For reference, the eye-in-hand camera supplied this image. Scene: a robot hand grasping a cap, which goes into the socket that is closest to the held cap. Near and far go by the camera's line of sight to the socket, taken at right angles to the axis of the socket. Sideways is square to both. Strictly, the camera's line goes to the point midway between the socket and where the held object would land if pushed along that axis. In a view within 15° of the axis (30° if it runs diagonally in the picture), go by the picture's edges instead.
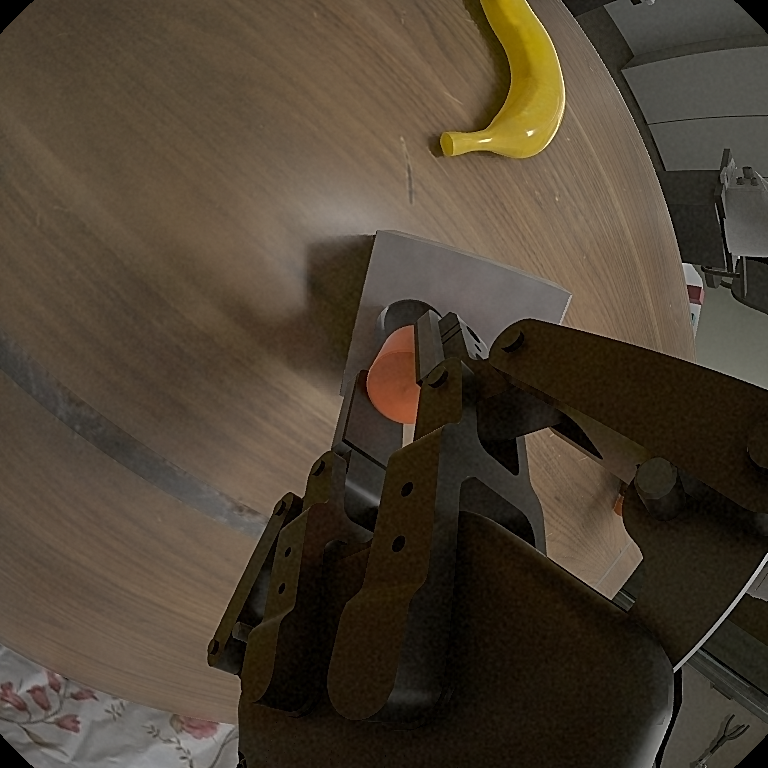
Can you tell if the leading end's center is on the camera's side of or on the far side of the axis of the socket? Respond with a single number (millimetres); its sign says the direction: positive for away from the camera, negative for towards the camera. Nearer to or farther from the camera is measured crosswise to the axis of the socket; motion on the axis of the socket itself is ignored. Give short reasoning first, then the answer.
Leading end at (417, 359), socket at (410, 336)
Gap along the axis ≈ 2.9 mm
Pushed straight in, it lands at (418, 357)
Its miss has a component of 14.3 px away from the camera
Scale that way ≈ 2.47 px/mm
Offset = 14.3 / 2.47 = 5.8 mm
So: +5.8

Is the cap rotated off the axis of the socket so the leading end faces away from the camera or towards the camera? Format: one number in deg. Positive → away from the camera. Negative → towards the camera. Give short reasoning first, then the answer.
Leading end at (417, 359)
20 mm back along its center line: (408, 383)
If it were straight, that would be at (406, 381)
The difference has a component of 1.1 px away from the camera
At about 2.78 px/mm, that's 1.1 / 2.78 = 0.4 mm
Its rear end leans asin(0.4 / 20) = 1° that way, so its leading end points towards the camera
So: -1

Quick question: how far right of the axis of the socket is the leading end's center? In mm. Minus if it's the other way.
+6.3

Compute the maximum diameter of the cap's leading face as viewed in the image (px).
73

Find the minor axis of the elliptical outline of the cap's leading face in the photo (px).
66

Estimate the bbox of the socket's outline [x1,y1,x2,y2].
[374, 299, 448, 371]

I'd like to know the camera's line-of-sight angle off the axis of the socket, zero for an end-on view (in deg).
20

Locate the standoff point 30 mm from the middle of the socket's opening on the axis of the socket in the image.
(392, 365)

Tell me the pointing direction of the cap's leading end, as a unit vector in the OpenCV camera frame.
[0.22, -0.44, 0.87]

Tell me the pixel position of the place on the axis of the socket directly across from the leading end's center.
(409, 338)
